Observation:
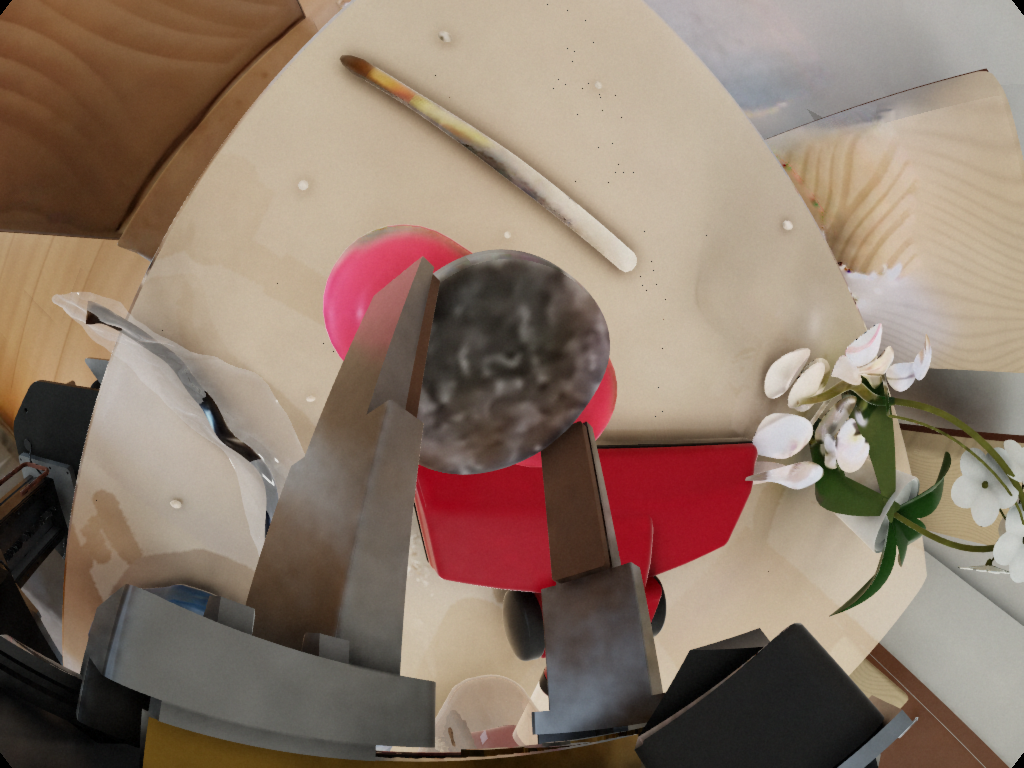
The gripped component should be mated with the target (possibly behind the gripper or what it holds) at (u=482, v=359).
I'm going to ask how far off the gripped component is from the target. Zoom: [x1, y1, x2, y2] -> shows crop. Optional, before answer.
[170, 90, 660, 580]
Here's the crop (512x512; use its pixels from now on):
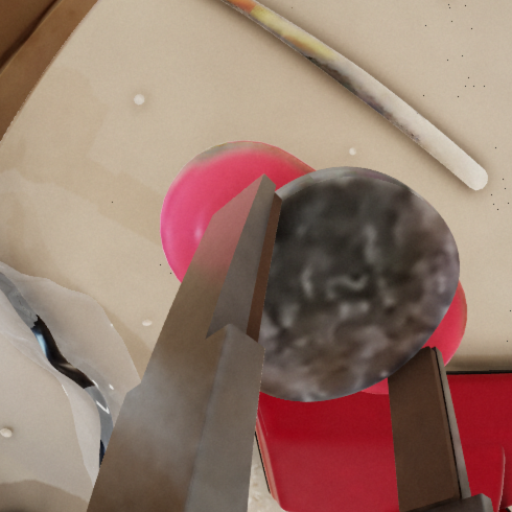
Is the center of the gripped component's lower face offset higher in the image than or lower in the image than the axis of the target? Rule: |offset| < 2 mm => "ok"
ok
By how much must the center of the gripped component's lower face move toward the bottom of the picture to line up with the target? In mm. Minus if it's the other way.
0.1
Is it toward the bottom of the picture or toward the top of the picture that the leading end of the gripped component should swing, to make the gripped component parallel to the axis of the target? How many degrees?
14 degrees down
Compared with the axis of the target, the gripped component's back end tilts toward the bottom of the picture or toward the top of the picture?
down
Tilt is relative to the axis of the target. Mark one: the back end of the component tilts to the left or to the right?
right
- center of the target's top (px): (326,281)
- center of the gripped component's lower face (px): (335,290)
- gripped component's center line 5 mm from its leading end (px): (340,300)
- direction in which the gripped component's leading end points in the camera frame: [-0.31, -0.51, 0.80]
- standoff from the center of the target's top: 10.9 mm
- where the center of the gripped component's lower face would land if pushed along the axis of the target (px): (328,281)
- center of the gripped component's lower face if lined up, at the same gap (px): (333,291)
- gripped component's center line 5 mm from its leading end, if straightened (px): (338,295)
